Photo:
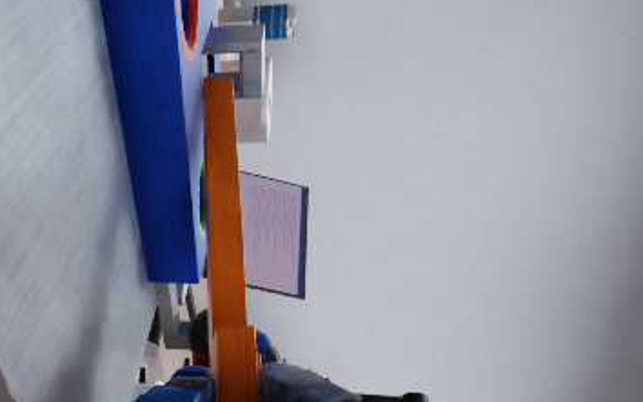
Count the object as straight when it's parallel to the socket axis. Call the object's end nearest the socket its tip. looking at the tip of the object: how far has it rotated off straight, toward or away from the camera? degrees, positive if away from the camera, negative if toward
-23.6°

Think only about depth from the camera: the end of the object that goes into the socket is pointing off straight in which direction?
Toward the camera

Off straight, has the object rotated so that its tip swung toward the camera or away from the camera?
Toward the camera

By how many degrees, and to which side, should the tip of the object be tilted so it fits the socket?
14.2° to the right

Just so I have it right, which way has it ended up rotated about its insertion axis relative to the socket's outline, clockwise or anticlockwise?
Clockwise

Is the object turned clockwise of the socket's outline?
Yes.

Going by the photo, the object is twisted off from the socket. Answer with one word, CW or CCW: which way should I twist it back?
CCW

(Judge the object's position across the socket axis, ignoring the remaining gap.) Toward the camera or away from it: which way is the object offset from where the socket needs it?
Toward

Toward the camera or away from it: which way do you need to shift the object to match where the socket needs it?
Away
